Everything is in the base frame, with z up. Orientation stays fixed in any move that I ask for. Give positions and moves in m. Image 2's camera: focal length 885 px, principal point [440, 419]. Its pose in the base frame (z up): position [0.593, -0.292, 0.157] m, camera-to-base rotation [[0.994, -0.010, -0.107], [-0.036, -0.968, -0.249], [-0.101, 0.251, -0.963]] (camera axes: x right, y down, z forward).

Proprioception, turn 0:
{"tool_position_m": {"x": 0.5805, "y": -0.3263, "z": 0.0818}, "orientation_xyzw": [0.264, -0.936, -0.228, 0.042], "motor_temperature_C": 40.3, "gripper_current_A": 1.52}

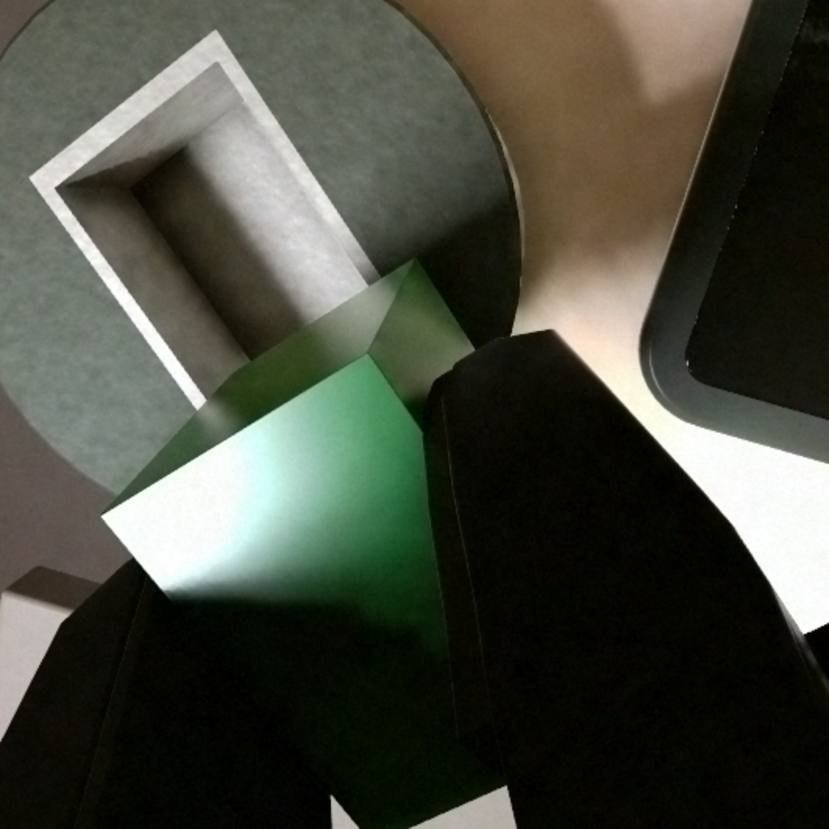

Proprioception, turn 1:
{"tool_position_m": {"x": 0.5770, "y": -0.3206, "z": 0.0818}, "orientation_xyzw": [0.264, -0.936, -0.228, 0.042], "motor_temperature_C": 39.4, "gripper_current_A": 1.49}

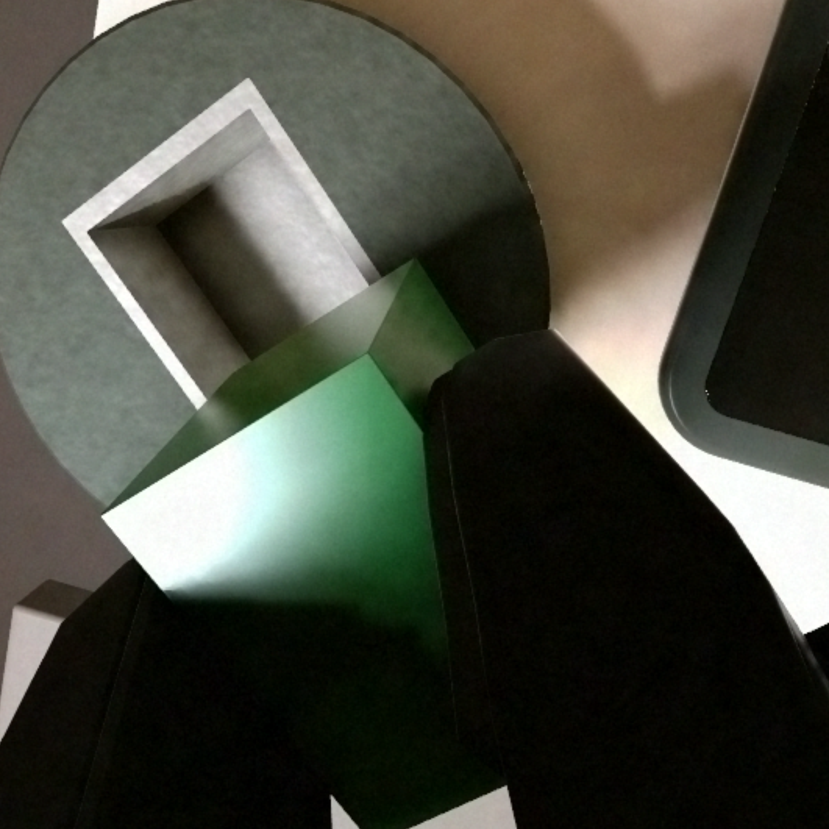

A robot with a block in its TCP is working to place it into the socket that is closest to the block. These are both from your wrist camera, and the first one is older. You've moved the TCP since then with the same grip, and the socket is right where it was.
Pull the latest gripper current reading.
1.49 A

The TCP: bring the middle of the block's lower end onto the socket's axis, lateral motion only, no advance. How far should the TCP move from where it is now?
{"x": -0.0212, "y": 0.0165, "z": 0.0000}

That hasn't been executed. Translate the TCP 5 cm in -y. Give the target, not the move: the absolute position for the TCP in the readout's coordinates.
{"x": 0.5770, "y": -0.3706, "z": 0.0818}
